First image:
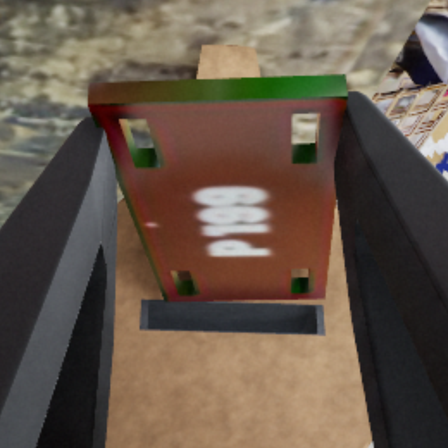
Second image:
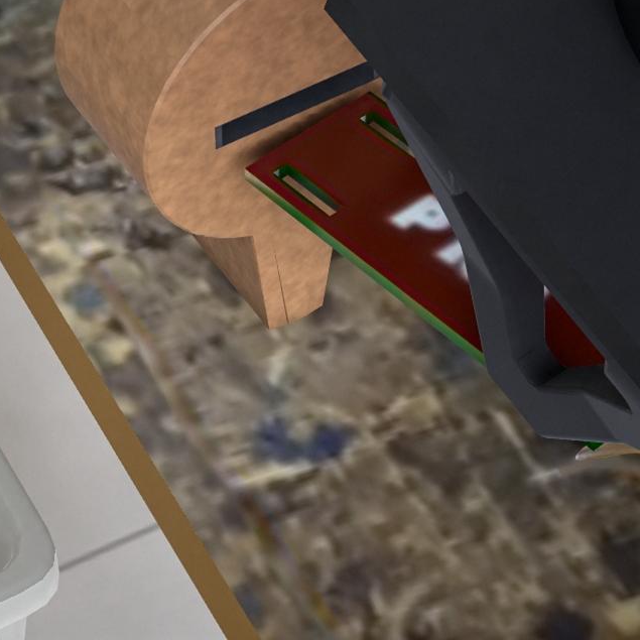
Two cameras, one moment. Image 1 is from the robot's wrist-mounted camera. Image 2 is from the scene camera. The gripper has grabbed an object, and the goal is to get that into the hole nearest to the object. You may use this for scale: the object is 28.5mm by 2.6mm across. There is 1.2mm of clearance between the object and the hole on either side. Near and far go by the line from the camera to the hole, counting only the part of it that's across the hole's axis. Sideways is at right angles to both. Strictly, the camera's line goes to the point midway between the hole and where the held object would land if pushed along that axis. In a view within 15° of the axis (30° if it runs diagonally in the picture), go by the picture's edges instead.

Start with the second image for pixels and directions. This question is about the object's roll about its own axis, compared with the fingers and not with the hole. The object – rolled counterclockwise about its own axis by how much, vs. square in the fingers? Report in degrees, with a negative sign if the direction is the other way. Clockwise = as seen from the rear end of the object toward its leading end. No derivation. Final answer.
-2

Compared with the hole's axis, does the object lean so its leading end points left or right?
left

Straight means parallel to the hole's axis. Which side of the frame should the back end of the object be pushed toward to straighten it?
Left

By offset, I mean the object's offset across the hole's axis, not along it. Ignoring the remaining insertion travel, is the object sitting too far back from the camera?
Yes.

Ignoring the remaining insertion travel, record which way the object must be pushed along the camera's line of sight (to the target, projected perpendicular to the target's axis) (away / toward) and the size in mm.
Toward, 2 mm

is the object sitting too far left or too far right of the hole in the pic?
too far left

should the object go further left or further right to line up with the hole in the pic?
further right
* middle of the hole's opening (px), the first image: (232, 317)
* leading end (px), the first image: (244, 293)
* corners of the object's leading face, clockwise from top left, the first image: (165, 287), (323, 283), (325, 299), (164, 302)
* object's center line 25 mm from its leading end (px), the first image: (238, 248)
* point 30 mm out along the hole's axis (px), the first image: (253, 258)
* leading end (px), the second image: (308, 134)
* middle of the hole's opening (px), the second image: (298, 102)
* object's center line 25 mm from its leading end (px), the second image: (408, 209)
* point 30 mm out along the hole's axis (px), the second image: (396, 209)
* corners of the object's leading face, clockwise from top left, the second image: (244, 168), (369, 90), (369, 102), (245, 179)
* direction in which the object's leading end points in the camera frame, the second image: [-0.62, -0.52, 0.59]
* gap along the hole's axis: 5 mm
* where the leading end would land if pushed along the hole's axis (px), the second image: (291, 116)
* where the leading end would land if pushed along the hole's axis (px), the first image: (240, 302)
